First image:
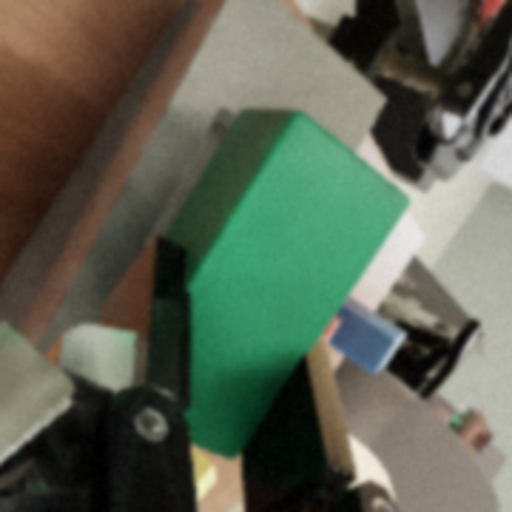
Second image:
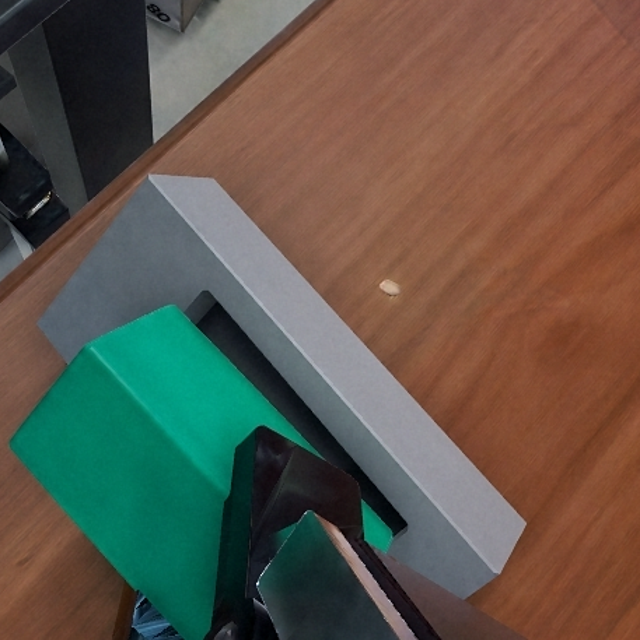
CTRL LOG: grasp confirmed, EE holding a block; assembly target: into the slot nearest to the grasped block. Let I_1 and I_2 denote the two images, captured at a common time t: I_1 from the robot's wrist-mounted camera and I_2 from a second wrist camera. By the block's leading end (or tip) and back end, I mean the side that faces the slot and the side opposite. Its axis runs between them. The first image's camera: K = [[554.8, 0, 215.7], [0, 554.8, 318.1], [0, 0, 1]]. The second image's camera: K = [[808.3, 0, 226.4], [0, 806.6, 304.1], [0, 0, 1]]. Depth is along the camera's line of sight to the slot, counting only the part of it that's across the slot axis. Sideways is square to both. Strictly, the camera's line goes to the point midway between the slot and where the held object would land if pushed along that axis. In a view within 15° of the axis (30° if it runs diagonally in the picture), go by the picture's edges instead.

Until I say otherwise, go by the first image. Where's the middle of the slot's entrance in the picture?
(207, 257)
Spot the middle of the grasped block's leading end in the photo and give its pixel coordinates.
(218, 262)
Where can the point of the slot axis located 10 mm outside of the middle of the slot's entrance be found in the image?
(224, 264)
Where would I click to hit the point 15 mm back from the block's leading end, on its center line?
(240, 282)
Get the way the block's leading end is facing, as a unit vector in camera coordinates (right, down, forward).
[-0.27, -0.35, 0.89]
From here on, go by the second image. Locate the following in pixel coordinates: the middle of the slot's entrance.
(255, 447)
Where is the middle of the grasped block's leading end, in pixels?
(237, 457)
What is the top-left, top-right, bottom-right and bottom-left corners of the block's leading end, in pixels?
(173, 299), (399, 533), (300, 612), (96, 391)
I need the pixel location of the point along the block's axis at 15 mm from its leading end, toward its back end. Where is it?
(202, 490)
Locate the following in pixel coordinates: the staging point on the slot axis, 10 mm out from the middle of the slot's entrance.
(231, 460)
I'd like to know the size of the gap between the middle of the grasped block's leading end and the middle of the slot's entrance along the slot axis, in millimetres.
7
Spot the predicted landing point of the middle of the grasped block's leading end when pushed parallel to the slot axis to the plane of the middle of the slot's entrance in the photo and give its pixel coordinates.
(255, 448)
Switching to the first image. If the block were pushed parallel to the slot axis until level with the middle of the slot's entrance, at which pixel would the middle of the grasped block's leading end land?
(207, 257)
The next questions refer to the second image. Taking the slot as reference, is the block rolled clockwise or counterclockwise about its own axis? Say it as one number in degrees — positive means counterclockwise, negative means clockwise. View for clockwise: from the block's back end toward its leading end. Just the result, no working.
0
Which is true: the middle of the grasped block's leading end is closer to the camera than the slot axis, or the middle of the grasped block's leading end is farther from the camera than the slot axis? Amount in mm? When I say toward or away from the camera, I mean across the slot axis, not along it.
0 mm
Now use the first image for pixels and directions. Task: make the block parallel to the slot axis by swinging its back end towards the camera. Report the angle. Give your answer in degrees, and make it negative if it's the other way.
-3
